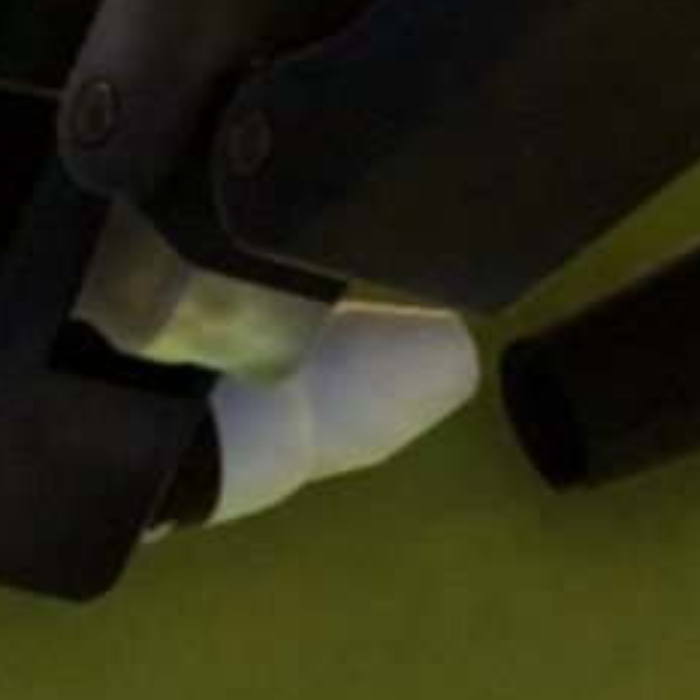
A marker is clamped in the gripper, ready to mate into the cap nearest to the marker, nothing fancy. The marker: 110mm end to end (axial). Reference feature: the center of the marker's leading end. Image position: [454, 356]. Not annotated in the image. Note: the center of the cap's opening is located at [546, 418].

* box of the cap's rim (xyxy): [501, 341, 591, 494]
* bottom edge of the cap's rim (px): [580, 495]
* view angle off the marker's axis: 61 degrees
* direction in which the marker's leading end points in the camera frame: [0.87, -0.26, 0.42]
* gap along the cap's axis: 5.1 mm
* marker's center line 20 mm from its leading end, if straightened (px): [257, 443]
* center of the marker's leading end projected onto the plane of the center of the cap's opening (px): [504, 334]
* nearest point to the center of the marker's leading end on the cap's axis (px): [496, 440]

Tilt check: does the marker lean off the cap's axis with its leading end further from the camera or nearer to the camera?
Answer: further

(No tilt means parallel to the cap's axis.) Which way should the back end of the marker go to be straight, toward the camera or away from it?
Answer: Away from the camera, by 8°.

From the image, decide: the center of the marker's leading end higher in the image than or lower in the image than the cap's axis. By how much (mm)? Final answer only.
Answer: higher, 8.2 mm

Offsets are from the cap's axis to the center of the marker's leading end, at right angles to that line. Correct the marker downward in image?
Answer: Yes

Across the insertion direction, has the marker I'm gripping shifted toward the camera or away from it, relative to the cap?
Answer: It has shifted away from the camera.

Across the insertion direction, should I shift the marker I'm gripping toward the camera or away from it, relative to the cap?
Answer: I should shift it toward the camera.

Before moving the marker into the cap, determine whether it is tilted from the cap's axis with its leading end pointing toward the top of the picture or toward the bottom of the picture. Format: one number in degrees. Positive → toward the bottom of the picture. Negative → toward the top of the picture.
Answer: 8

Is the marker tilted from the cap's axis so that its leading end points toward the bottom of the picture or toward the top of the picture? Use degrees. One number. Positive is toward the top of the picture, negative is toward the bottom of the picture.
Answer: -8
